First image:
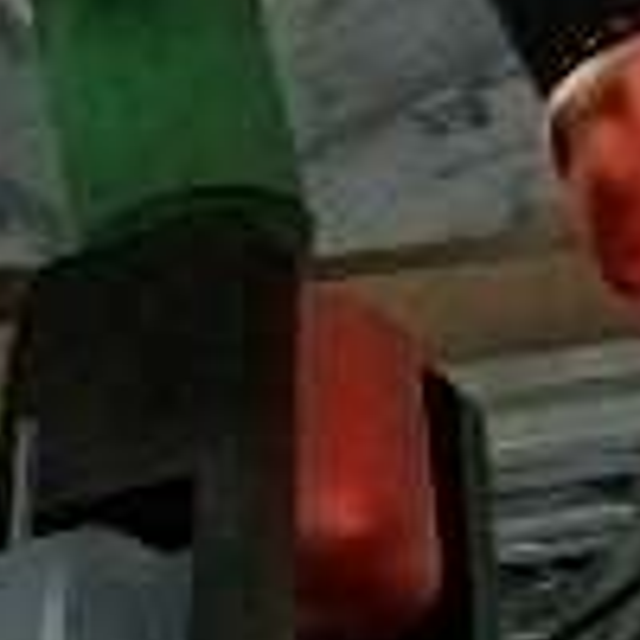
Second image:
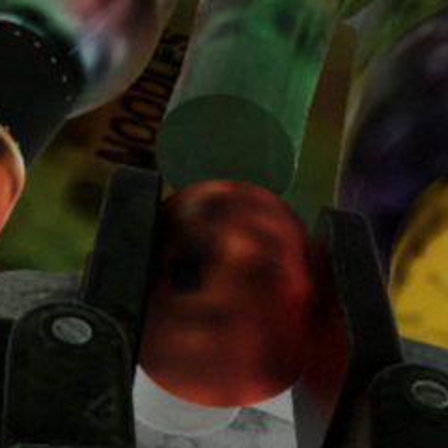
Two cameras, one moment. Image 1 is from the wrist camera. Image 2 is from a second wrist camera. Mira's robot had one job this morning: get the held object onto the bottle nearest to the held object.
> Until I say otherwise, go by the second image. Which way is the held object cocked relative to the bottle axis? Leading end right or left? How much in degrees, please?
left, 7 degrees

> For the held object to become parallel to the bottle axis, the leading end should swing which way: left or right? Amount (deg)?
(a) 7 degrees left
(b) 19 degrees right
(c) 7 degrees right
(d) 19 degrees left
c

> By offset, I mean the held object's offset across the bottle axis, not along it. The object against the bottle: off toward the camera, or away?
away

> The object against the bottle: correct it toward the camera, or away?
toward the camera

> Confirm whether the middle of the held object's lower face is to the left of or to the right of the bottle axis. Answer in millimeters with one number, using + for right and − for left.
3.7

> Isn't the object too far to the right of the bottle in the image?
Yes

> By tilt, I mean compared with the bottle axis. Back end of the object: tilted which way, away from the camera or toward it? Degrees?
Toward the camera, 7°

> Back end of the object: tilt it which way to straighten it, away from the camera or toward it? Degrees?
Away from the camera, 7°
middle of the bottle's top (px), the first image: [196, 254]
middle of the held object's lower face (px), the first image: [259, 370]
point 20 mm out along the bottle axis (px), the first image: [240, 469]
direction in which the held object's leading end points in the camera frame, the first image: [0.00, -0.74, 0.68]
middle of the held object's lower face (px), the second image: [225, 255]
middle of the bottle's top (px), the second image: [225, 157]
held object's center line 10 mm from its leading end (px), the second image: [224, 298]
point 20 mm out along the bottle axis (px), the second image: [200, 241]
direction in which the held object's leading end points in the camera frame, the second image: [0.00, -0.54, 0.84]
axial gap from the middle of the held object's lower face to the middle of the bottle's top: 15.0 mm
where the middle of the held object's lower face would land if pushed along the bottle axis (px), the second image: [241, 193]
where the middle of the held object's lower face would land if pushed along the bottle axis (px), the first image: [224, 210]
